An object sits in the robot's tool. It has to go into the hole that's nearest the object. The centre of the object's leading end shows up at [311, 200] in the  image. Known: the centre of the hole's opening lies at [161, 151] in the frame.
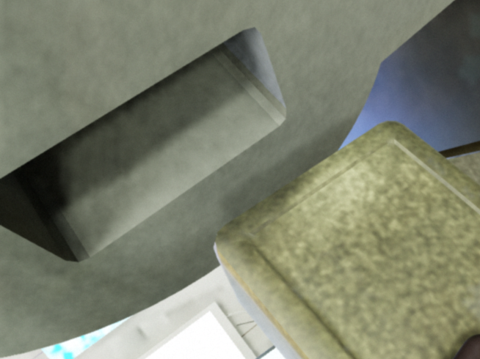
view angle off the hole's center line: 52°
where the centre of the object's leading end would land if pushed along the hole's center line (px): [271, 155]
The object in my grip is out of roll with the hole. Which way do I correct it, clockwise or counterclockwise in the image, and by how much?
Counterclockwise, by 8°.
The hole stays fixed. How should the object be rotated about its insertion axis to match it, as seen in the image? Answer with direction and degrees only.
counterclockwise 8 degrees
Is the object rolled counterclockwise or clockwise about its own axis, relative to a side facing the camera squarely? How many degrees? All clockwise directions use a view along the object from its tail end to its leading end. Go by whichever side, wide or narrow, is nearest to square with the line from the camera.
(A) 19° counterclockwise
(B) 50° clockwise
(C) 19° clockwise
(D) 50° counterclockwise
C
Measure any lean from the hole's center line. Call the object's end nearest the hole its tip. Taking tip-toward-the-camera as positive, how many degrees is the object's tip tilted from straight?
-4 degrees
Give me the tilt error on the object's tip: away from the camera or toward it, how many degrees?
Away from the camera, 4°
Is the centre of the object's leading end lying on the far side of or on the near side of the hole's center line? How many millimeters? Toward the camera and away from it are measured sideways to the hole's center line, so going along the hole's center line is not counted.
far side, 28.0 mm
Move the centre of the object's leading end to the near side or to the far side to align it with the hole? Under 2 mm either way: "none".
near side
